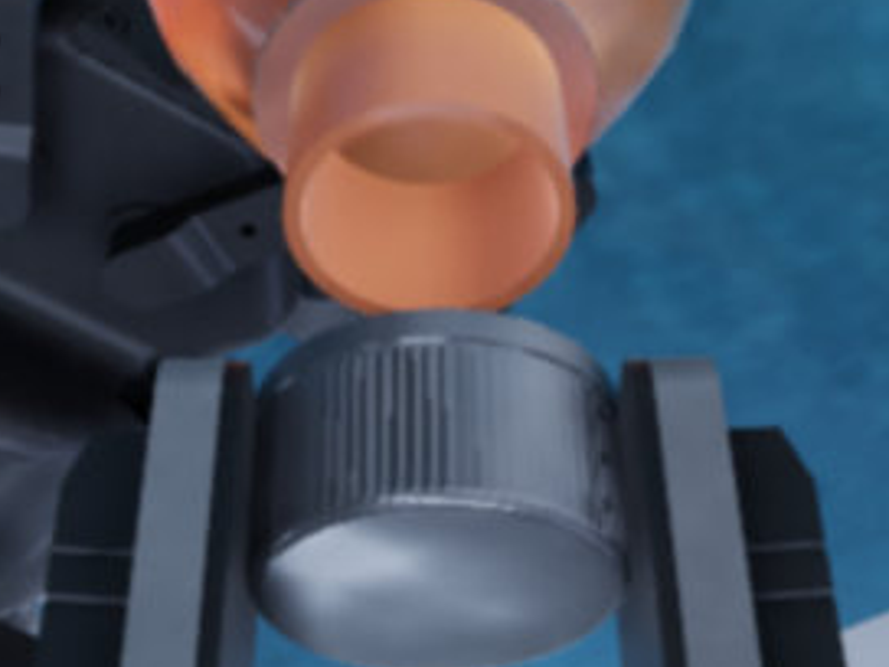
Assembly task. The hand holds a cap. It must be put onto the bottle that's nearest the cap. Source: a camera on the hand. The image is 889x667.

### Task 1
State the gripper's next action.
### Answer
Swing the cap's tail end 9 degrees closer to the camera, pivoting on its leading end. Shift the cap 9.3 mm closer to the camera. Then guide it straight on.
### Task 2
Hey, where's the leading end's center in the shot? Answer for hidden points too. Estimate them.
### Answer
[436, 416]
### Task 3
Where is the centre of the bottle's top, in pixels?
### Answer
[429, 218]
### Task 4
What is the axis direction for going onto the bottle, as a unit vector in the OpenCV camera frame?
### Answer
[0.01, -0.54, 0.84]
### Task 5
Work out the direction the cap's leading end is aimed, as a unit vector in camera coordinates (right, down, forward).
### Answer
[0.01, -0.66, 0.75]
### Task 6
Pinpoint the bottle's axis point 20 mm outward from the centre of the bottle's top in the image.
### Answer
[435, 387]
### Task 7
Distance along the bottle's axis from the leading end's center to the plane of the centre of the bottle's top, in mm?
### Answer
14.4 mm
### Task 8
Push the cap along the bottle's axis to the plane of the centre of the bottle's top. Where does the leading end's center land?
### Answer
[432, 297]
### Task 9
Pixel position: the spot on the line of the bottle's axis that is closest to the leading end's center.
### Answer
[433, 336]
